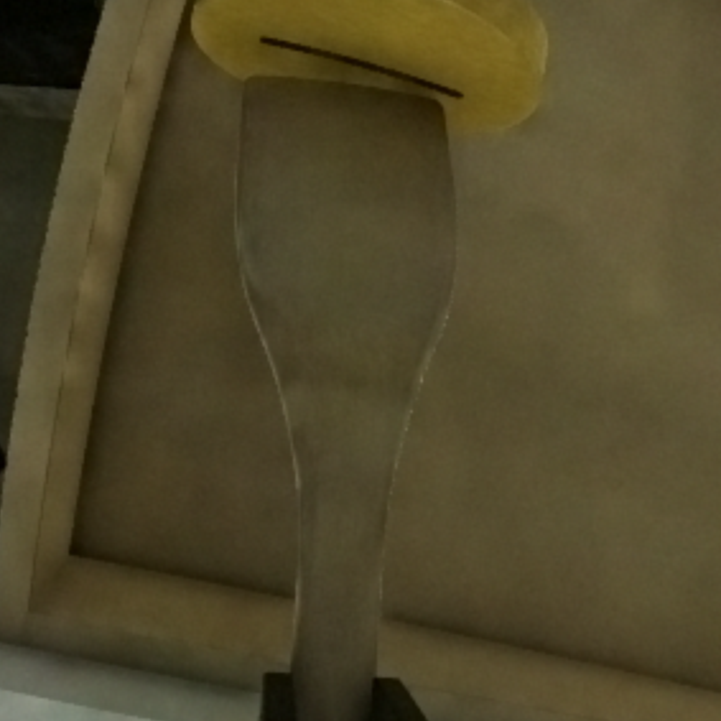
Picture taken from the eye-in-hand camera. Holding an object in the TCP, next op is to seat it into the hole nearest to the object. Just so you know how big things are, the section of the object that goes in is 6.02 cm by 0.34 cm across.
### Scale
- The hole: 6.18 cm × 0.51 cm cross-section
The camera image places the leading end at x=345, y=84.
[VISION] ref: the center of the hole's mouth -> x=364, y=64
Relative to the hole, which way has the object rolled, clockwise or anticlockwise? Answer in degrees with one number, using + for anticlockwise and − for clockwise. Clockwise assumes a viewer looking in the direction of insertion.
+2

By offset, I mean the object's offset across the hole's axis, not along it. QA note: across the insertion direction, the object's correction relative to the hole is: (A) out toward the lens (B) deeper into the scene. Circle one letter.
A

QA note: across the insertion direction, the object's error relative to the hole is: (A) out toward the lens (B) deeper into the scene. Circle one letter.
B

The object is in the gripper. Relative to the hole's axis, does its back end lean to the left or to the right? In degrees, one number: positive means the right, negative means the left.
+10

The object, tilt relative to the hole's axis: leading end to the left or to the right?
left

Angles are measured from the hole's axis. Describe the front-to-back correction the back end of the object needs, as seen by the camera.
Leaning away from the camera

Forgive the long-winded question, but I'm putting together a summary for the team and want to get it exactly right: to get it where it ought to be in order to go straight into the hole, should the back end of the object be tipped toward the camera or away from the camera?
Away
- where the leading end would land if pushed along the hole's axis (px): x=349, y=66
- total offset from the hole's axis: 0.5 cm
